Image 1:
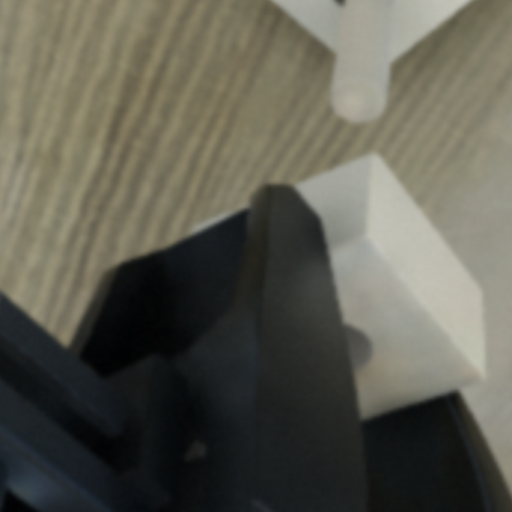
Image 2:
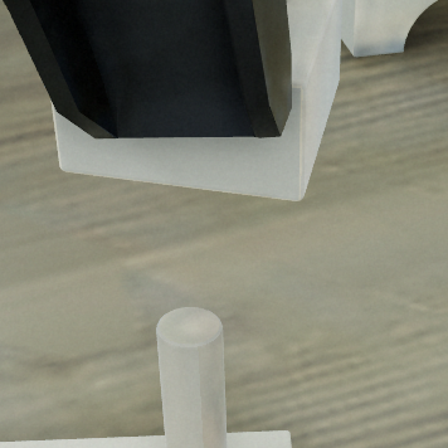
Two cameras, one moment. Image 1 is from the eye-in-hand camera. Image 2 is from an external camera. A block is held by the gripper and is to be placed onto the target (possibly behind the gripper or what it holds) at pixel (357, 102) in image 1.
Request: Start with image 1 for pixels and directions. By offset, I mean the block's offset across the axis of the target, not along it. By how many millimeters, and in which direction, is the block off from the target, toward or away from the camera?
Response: 5 mm away from the camera
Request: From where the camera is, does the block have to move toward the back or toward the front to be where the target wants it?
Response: front
